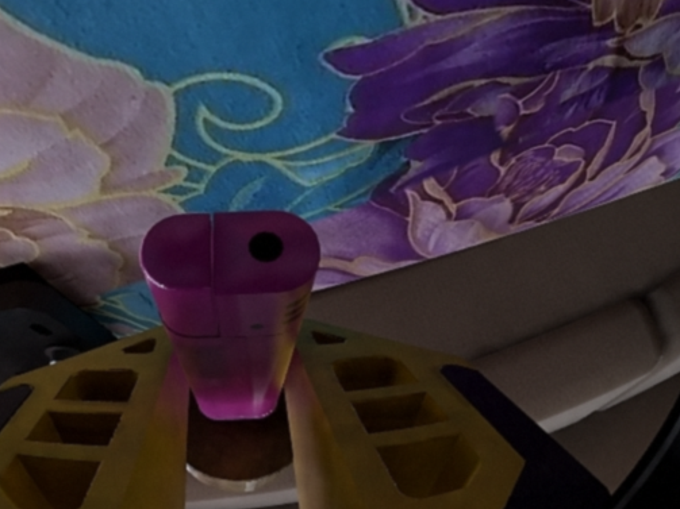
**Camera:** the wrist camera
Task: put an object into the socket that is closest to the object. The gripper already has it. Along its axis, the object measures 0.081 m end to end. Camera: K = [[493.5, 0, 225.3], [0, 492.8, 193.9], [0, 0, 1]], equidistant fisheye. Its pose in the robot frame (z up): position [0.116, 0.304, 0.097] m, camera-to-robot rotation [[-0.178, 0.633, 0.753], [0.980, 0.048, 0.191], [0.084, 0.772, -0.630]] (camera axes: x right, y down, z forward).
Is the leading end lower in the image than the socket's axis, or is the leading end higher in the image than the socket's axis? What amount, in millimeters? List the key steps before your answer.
Leading end at (237, 400), socket at (237, 402)
Gap along the axis ≈ 3.0 mm
Pushed straight in, it lands at (237, 403)
Its miss has a component of 1.3 px down in the image
Scale that way ≈ 3.6 px/mm
Offset = 1.3 / 3.6 = 0.4 mm
=> Lower, 0.4 mm

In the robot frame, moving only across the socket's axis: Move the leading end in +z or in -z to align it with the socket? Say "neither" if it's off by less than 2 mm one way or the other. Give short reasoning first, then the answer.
Move right ≈ 0.0 mm, along [-0.20, 0.98, 0.08]
Move down in the image ≈ -0.4 mm, along [0.02, -0.08, 1.00]
z: 0.0 × 0.08 + -0.4 × 1.0 = -0.4 mm
=> neither

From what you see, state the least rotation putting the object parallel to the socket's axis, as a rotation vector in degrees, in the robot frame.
[1, -3, -1]

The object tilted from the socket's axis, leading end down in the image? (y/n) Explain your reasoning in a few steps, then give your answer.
Leading end at (237, 400)
50 mm back along its center line: (234, 338)
If it were straight, that would be at (236, 322)
The difference has a component of 16.6 px down in the image
At about 5.56 px/mm, that's 16.6 / 5.56 = 3.0 mm
Its back end leans asin(3.0 / 50) = 3° that way, so its leading end points up in the image
=> No

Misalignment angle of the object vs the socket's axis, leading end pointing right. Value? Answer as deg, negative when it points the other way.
0

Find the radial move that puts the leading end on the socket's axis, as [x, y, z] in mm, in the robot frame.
[0.0, 0.1, -0.4]

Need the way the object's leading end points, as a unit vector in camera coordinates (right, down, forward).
[0.03, 0.58, 0.81]

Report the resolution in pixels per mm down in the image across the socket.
3.6

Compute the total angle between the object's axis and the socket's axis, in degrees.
3°
